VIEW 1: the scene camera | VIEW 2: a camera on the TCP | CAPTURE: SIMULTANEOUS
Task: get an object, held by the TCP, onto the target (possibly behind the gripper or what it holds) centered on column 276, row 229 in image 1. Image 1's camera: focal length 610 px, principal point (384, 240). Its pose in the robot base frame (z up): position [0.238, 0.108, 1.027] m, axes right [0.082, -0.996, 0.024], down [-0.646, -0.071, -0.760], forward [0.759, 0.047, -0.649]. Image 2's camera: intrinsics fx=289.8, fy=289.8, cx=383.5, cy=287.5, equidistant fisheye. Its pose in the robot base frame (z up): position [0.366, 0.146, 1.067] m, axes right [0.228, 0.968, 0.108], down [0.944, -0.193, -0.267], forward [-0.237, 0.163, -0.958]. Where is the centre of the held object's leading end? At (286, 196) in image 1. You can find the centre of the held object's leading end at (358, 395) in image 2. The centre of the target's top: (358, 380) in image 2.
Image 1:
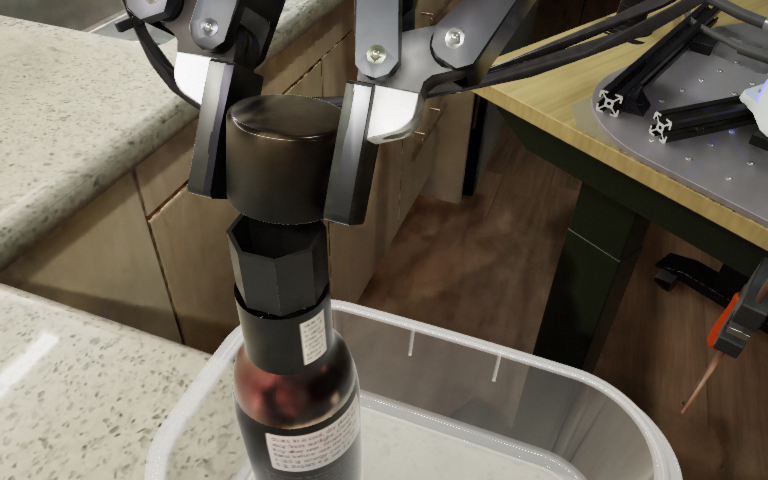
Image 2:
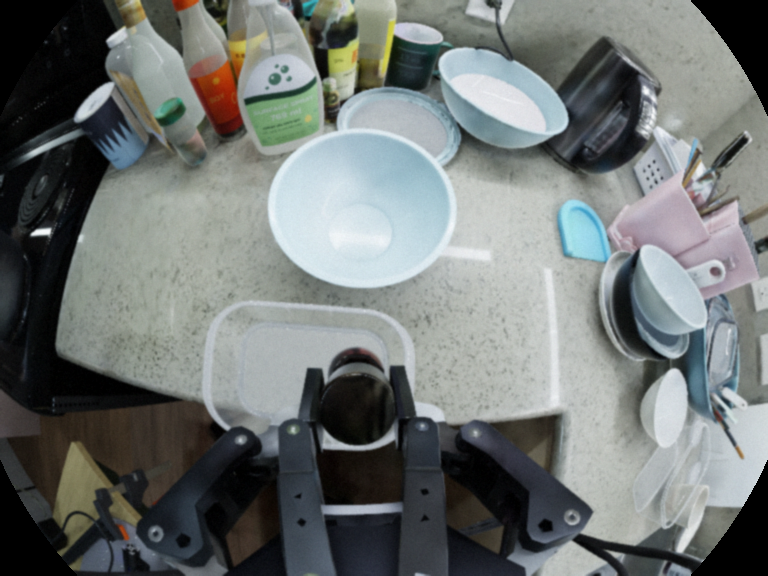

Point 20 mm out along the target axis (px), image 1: (269, 172)
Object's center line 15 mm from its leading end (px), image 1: (287, 148)
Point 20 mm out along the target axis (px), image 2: (359, 382)
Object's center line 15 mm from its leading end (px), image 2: (357, 404)
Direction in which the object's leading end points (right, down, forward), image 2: [-0.07, 0.09, 0.99]
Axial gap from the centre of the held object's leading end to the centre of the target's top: 6.8 mm
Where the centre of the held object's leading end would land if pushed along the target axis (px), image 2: (357, 394)
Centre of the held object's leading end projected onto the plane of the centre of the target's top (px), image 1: (288, 214)
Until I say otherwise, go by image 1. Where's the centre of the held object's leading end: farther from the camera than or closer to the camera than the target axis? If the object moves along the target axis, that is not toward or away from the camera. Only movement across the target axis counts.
Farther
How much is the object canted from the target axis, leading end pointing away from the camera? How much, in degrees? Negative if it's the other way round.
-8
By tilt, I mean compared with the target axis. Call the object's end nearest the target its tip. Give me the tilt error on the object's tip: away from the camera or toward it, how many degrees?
Toward the camera, 8°
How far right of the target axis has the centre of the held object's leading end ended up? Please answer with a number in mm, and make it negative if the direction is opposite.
4.0
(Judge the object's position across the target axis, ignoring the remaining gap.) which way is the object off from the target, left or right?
right
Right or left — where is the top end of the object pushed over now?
It is pushed over to the right.
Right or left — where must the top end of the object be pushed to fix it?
It must be pushed to the left.
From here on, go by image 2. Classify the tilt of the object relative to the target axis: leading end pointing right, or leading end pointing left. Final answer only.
Right
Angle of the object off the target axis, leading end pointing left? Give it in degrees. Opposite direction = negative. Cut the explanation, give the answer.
-2
